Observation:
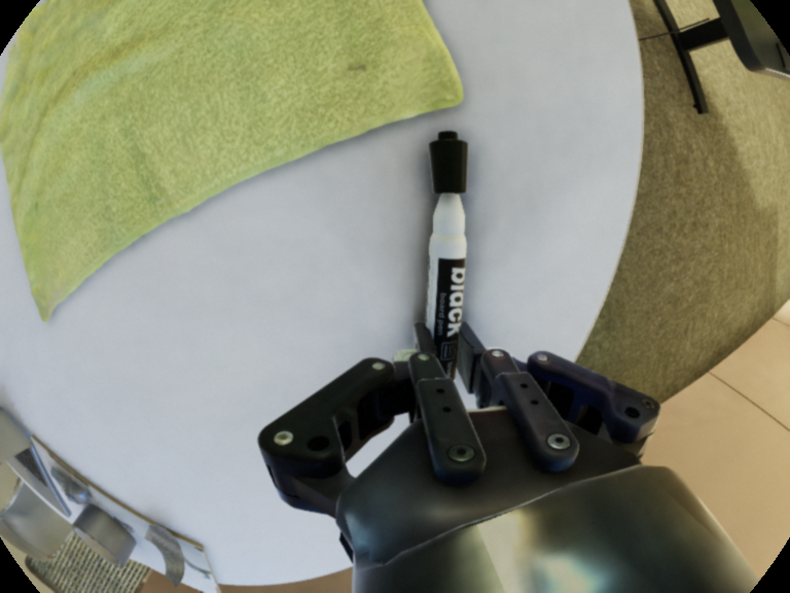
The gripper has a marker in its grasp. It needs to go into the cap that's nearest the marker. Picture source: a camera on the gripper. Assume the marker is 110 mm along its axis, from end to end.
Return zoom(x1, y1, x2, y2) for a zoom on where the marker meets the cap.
zoom(390, 160, 500, 270)
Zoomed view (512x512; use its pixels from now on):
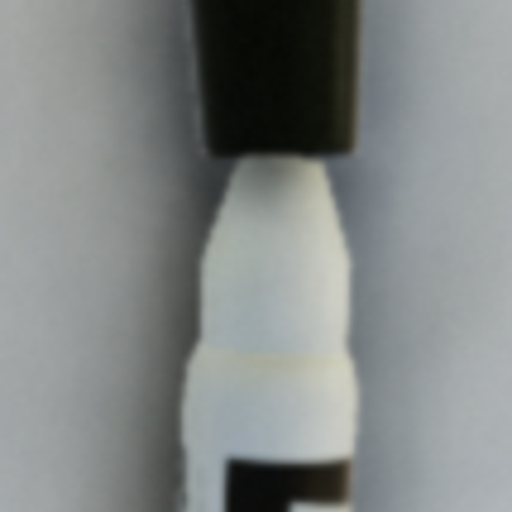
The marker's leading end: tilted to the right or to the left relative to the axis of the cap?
right
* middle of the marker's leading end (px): (280, 159)
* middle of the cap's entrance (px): (279, 151)
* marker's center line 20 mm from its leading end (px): (272, 361)
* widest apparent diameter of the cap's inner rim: 150 px
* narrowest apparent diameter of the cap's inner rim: 5 px
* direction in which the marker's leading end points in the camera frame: [0.02, -0.95, -0.30]
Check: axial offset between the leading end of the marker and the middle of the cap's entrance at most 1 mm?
yes
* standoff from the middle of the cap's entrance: 0.1 cm
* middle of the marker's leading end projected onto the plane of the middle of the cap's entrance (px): (280, 151)
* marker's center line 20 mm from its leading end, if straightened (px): (284, 362)
